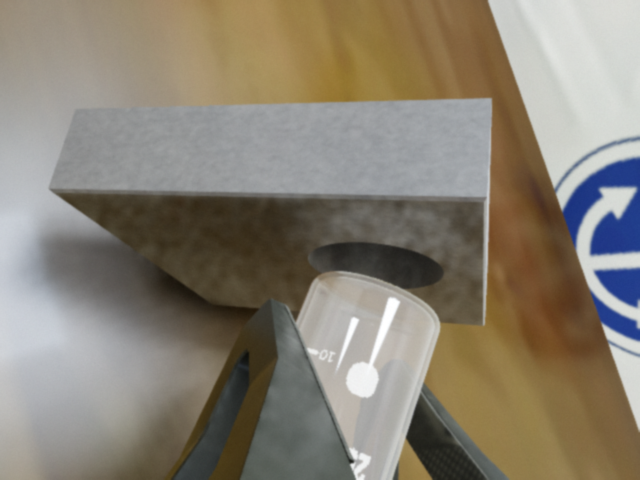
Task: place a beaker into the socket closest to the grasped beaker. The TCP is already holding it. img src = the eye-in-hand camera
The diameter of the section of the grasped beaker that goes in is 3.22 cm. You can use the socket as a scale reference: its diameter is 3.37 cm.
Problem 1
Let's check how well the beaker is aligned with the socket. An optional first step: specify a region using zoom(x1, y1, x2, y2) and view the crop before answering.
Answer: zoom(260, 180, 520, 440)
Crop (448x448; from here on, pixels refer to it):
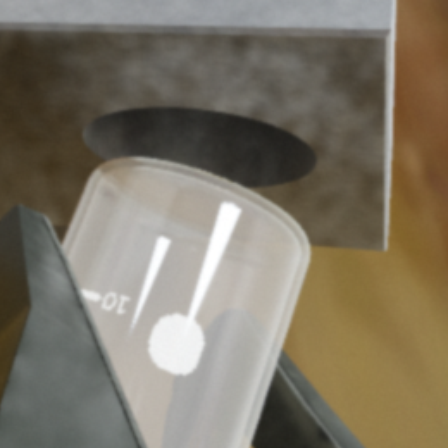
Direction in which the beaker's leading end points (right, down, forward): [0.36, -0.88, 0.32]
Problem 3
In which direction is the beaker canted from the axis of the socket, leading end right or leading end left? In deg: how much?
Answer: 13 degrees right
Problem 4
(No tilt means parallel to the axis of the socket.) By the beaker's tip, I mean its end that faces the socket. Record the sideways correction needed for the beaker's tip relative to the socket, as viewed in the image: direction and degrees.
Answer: Left, 13°
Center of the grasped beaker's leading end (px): [204, 200]
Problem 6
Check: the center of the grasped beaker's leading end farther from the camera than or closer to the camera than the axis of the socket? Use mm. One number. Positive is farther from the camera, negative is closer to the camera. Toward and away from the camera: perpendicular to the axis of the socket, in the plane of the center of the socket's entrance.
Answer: -2.3
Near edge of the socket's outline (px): [202, 109]
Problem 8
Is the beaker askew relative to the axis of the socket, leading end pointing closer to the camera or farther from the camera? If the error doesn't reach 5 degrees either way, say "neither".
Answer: neither
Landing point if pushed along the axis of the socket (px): [210, 147]
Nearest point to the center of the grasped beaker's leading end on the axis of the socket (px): [192, 203]
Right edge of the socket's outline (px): [315, 165]
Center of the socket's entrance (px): [198, 151]
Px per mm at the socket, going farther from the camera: 2.3
